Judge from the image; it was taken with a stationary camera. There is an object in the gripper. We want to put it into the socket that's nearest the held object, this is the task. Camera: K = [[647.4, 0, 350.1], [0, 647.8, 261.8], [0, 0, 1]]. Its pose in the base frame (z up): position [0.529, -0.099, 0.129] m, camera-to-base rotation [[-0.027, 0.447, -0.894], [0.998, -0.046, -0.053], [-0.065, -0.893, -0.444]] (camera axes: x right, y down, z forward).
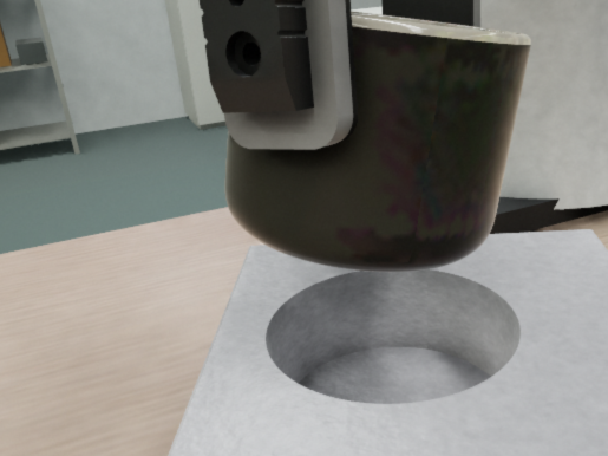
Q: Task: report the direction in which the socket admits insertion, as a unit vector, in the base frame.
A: [0.00, 0.00, -1.00]
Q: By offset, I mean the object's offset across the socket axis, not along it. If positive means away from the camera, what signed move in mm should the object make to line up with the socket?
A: +2.0 mm
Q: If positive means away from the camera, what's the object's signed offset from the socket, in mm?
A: -2.0 mm
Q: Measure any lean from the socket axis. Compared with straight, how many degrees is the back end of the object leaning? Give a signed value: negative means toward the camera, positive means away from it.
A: +4.3°
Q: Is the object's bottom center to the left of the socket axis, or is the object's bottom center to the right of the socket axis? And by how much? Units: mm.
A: 6.9 mm left
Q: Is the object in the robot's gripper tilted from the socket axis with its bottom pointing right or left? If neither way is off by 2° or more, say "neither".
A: left
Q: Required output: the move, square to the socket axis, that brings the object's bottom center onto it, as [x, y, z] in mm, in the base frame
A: [-2.2, 6.9, 0.0]
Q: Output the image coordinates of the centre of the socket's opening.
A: (391,324)
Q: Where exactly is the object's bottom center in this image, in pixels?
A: (355,230)
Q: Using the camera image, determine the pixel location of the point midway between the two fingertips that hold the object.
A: (375,105)
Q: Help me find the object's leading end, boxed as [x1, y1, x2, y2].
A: [238, 195, 472, 278]
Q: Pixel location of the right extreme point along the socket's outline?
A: (517,317)
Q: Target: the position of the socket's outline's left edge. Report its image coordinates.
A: (266,330)
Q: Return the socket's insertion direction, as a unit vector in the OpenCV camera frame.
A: [0.07, 0.89, 0.44]
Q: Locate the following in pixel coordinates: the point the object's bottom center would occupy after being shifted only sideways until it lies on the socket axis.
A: (386,225)
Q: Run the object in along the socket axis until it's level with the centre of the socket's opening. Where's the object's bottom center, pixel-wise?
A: (362,330)
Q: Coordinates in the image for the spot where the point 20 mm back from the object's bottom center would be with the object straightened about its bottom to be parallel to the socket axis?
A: (349,141)
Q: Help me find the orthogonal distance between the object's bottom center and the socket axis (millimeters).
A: 7.2
